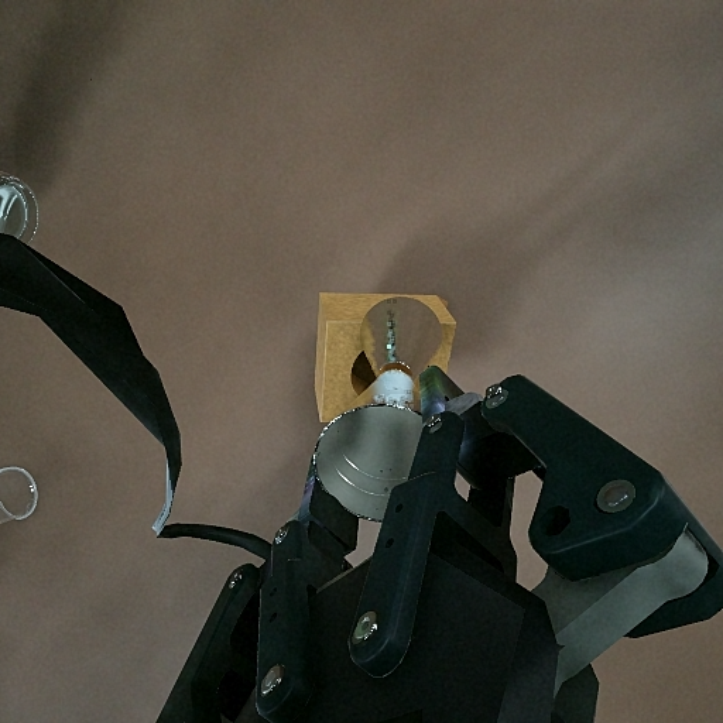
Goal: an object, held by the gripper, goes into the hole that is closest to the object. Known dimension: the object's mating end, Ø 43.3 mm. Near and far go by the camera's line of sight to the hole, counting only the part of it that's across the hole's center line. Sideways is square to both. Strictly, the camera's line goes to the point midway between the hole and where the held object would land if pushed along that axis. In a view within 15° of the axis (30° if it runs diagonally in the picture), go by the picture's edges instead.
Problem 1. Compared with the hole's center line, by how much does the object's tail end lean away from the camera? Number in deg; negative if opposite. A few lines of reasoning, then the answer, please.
Leading end at [400, 335]
50 mm back along its center line: [395, 378]
If it were straight, that would be at [426, 386]
The difference has a component of 17.1 px nearer to the camera
At about 1.85 px/mm, that's 17.1 / 1.85 = 9.2 mm
Its tail end leans asin(9.2 / 50) = 11° that way, so its leading end points further from the camera
Answer: -11
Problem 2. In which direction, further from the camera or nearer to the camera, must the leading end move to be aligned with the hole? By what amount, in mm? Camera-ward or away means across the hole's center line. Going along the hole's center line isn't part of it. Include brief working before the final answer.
Leading end at [400, 335], hole at [390, 373]
Gap along the axis ≈ 7.1 mm
Pushed straight in, it lands at [397, 330]
Its miss has a component of 36.6 px nearer to the camera
Scale that way ≈ 1.55 px/mm
Offset = 36.6 / 1.55 = 23.6 mm
Answer: Further, 23.6 mm
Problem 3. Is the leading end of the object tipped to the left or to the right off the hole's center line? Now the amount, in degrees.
Right, 13°
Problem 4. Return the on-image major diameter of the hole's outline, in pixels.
80 px
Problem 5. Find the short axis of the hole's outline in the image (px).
66 px
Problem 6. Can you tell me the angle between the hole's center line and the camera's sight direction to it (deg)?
33°
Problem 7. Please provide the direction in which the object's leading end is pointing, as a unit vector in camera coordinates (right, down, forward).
[0.11, -0.42, 0.90]
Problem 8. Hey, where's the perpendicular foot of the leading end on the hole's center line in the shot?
[393, 380]
